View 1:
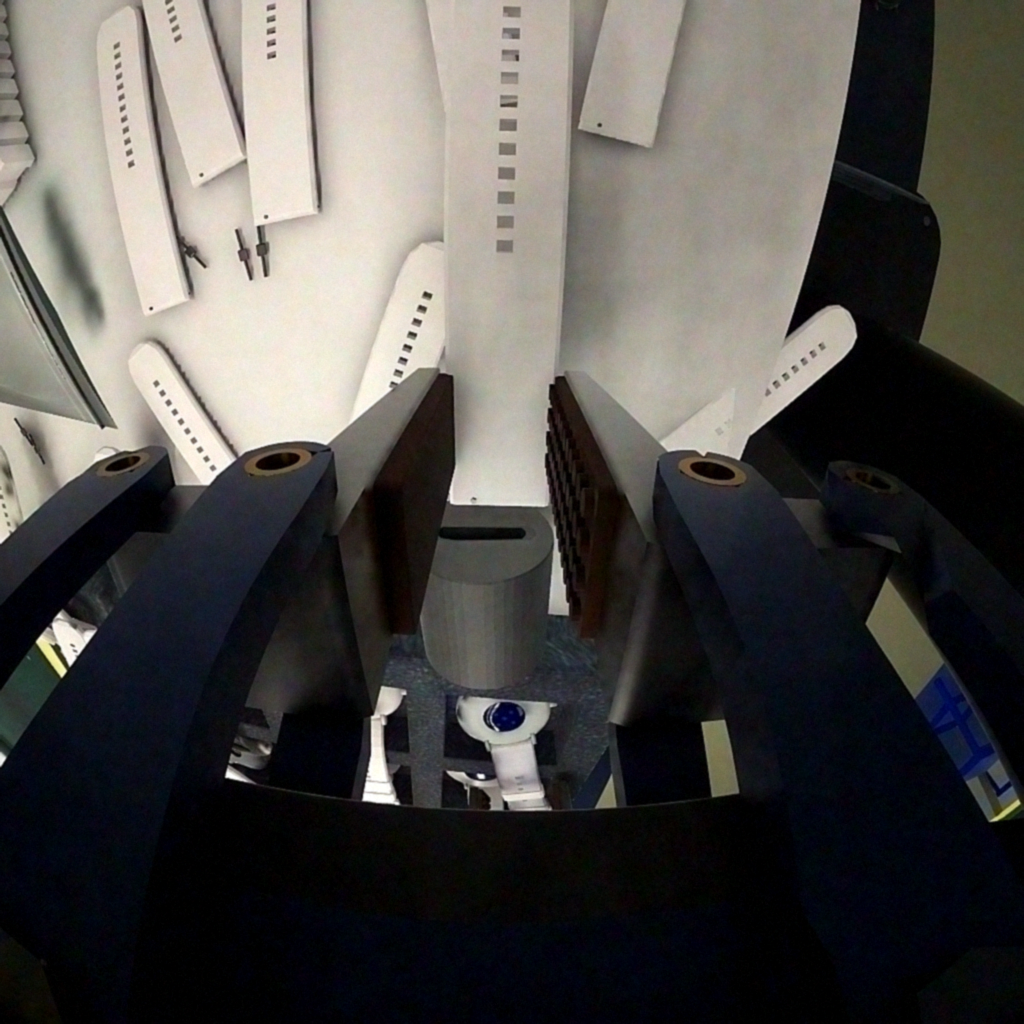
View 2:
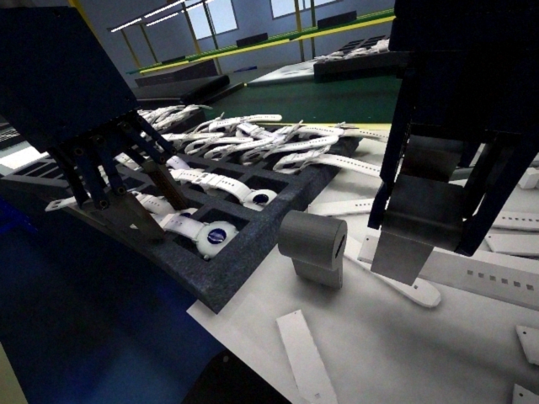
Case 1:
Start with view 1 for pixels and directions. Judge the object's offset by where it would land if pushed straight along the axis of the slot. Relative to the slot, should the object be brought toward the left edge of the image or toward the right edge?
It should be brought toward the left edge.
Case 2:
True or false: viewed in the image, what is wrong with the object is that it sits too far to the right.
True
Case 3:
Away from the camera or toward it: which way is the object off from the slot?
toward
